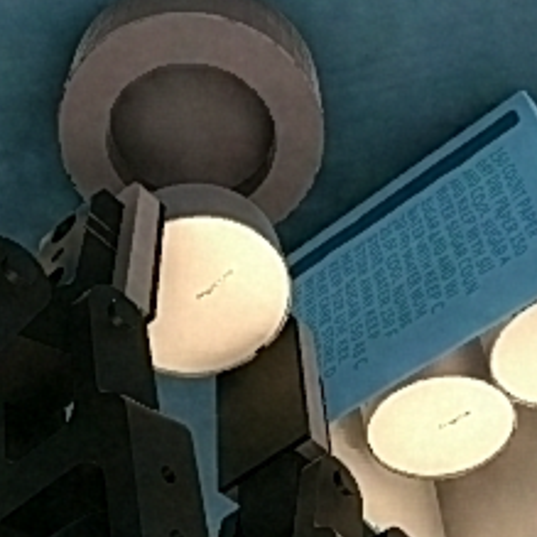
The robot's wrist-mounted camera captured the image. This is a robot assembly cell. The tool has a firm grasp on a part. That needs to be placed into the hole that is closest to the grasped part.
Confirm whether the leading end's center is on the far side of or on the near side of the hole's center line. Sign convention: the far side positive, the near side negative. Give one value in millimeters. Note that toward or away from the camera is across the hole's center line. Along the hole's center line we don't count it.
11
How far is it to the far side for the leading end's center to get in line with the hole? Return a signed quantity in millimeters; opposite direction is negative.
-11
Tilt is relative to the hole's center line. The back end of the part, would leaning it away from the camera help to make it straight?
Yes
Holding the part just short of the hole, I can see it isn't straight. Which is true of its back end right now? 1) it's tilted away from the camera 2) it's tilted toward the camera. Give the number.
2
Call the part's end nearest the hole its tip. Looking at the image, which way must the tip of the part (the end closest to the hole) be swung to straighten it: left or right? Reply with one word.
right
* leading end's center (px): [192, 263]
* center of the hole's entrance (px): [191, 143]
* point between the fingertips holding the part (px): [192, 301]
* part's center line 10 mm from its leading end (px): [196, 287]
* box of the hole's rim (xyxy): [105, 62, 276, 214]
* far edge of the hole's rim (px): [185, 214]
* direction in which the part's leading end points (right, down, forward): [-0.16, -0.52, 0.84]
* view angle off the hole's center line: 29 deg
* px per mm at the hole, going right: 4.3
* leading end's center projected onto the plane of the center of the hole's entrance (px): [197, 185]
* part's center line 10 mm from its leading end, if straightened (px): [189, 292]
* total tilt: 10 deg
